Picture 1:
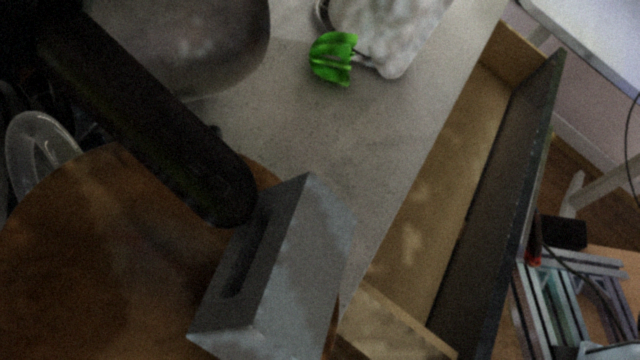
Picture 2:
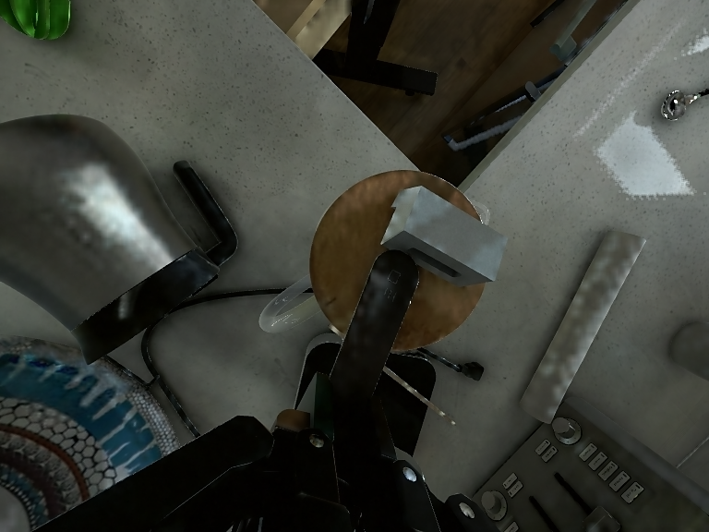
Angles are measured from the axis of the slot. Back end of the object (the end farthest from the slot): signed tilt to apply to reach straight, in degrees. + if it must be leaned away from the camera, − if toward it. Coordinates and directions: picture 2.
3°
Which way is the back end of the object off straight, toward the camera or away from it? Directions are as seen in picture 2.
Toward the camera, by 3°.
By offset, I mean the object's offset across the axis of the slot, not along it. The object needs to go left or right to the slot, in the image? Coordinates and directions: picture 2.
Right
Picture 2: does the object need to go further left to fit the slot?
no
